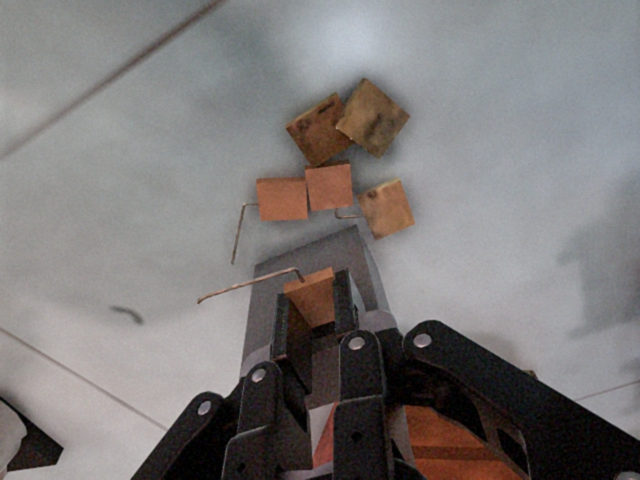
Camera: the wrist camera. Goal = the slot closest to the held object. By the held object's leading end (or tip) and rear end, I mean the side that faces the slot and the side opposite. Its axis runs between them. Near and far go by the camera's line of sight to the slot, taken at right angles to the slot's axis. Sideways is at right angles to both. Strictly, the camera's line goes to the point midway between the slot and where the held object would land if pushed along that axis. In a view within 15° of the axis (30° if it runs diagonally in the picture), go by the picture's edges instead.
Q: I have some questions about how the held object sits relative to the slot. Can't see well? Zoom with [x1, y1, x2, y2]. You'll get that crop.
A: [270, 240, 420, 390]
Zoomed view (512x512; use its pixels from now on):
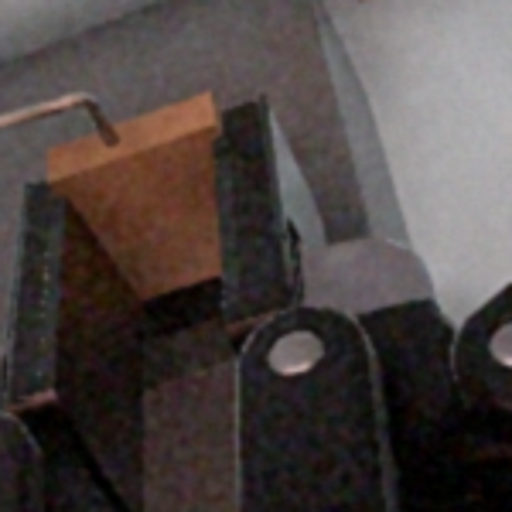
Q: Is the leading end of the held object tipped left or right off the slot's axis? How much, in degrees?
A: 0 degrees
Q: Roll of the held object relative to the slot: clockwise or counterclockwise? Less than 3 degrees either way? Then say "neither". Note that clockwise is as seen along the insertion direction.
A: neither
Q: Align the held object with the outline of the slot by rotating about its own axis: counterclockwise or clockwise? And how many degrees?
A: Counterclockwise, 1 degree
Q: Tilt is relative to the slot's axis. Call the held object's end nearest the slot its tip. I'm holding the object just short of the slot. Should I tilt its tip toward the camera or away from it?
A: Toward the camera.
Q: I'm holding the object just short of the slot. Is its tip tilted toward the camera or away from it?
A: Away from the camera.
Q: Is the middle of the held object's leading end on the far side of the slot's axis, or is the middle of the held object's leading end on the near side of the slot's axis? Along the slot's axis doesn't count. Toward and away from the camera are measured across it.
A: Far side
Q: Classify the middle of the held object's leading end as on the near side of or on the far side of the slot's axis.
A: Far side
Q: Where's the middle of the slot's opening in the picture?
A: (221, 287)
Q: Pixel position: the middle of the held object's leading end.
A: (207, 261)
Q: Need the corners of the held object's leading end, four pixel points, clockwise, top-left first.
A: (130, 269), (281, 219), (288, 252), (133, 303)
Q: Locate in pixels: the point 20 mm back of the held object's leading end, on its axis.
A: (144, 162)
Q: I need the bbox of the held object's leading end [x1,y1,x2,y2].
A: [130, 219, 288, 303]
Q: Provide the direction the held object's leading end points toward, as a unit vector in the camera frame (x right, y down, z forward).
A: [0.38, 0.71, 0.59]
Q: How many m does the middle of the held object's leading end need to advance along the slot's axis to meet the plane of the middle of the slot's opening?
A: 0.0034 m
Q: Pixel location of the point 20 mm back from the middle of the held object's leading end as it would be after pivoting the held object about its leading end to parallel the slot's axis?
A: (140, 157)
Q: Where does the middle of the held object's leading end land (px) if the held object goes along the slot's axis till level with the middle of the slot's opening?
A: (218, 277)
